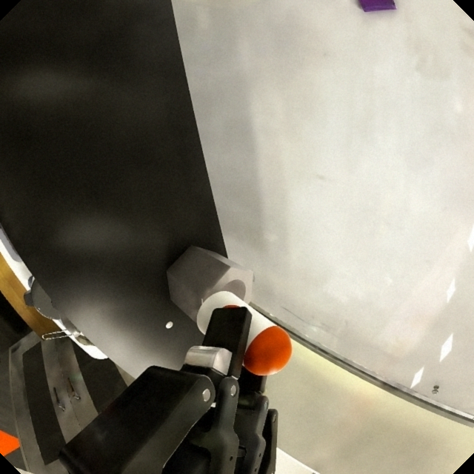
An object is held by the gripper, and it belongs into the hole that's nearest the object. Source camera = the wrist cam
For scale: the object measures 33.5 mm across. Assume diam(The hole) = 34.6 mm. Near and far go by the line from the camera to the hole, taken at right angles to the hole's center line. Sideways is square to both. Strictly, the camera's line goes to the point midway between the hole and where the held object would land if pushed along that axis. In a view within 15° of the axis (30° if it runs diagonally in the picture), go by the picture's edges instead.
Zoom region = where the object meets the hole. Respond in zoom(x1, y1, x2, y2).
zoom(100, 230, 300, 430)
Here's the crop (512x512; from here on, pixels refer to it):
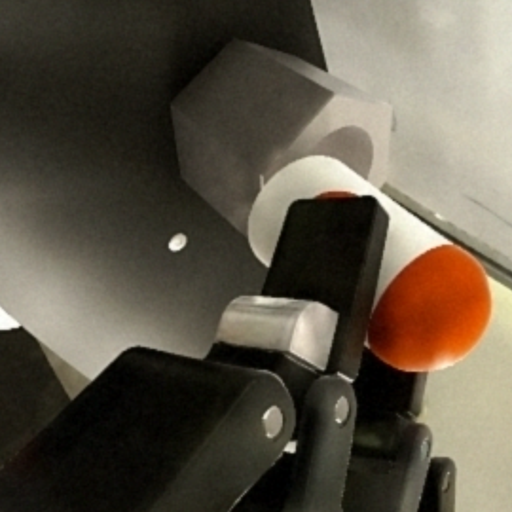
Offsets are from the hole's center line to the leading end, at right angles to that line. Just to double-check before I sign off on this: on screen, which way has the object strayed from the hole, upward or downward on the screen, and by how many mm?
Downward, 12.5 mm
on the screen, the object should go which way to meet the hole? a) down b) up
b
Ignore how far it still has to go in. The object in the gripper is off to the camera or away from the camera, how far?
To the camera, 14.2 mm.
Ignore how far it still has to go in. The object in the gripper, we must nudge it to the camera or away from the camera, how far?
Away from the camera, 14.2 mm.
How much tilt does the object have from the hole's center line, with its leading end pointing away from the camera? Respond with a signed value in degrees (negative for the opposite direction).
11
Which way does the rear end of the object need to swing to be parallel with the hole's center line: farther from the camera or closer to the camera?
Farther
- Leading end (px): [302, 212]
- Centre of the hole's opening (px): [332, 179]
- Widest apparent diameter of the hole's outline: 117 px
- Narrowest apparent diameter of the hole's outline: 65 px
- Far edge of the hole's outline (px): [356, 197]
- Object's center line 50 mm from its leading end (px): [439, 316]
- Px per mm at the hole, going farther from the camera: 1.9
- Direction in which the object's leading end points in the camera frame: [-0.61, -0.20, 0.77]
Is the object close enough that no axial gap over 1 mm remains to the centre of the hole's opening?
No
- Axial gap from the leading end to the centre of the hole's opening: 7.8 mm
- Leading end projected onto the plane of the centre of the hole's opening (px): [283, 198]
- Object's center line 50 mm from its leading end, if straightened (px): [457, 319]
